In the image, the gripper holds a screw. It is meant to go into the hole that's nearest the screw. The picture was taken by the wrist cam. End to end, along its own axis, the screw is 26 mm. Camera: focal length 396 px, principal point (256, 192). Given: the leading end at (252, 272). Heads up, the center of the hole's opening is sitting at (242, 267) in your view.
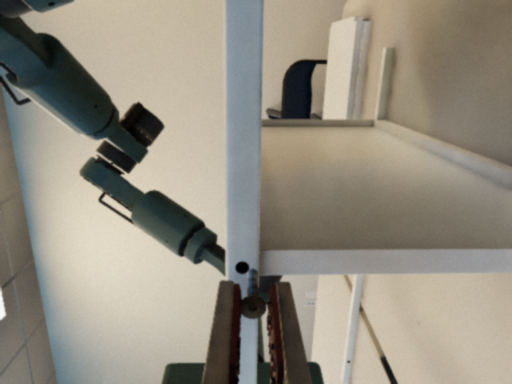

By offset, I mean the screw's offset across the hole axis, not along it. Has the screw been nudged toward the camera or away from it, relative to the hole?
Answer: Toward it
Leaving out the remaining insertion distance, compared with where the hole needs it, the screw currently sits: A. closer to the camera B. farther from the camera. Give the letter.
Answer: A
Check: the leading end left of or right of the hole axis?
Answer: right
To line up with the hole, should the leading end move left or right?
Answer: left
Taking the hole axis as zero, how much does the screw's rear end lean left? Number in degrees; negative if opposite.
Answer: 0.7
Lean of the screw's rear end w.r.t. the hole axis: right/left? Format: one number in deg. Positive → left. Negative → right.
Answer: 0.7
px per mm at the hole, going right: 2.2
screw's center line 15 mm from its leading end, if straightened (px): (253, 291)
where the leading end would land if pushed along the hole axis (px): (252, 264)
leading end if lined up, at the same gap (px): (242, 276)
